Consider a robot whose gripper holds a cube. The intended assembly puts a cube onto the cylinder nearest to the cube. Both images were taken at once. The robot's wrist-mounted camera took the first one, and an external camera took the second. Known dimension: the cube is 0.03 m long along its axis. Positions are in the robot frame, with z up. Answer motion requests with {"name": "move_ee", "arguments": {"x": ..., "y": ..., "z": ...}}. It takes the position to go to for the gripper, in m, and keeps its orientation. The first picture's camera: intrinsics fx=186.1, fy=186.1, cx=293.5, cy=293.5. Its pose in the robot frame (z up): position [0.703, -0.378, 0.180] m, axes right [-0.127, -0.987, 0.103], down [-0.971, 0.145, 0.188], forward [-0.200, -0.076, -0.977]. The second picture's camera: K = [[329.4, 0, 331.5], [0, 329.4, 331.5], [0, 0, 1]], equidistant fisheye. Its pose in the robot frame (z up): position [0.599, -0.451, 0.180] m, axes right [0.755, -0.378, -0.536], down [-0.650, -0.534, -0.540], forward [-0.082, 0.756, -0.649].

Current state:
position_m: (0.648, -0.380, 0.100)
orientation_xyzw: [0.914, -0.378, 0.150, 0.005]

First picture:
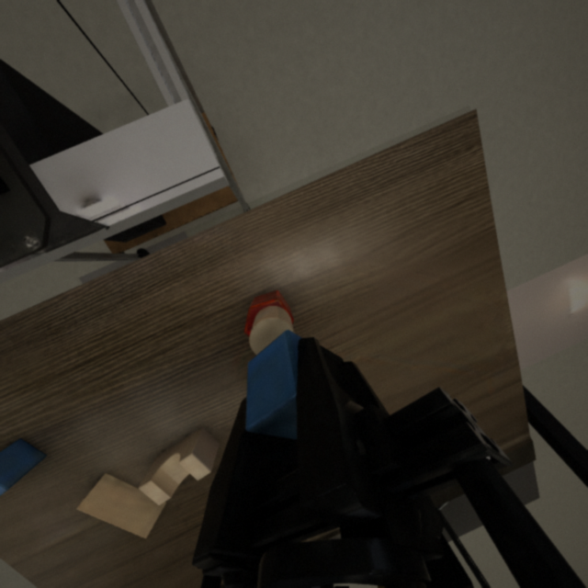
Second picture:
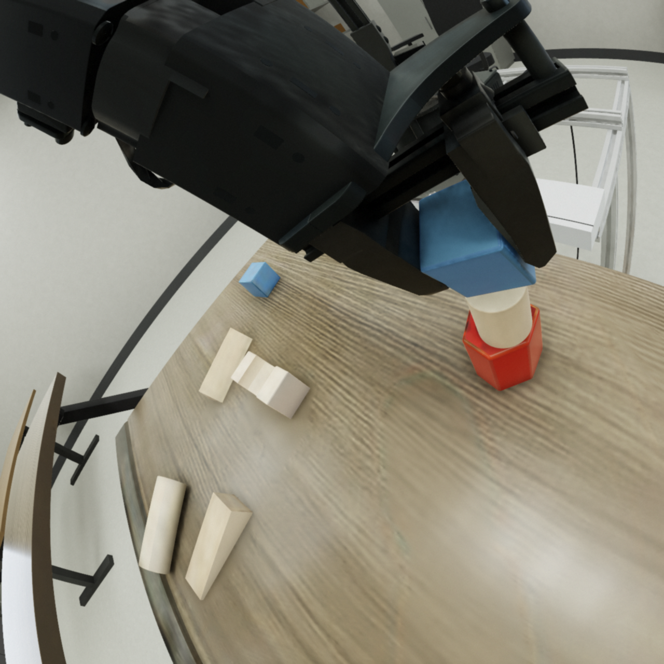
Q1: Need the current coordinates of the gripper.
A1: (0.648, -0.380, 0.100)

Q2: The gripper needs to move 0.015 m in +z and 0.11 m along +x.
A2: {"name": "move_ee", "arguments": {"x": 0.758, "y": -0.380, "z": 0.115}}

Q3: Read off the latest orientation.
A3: [0.914, -0.378, 0.150, 0.005]
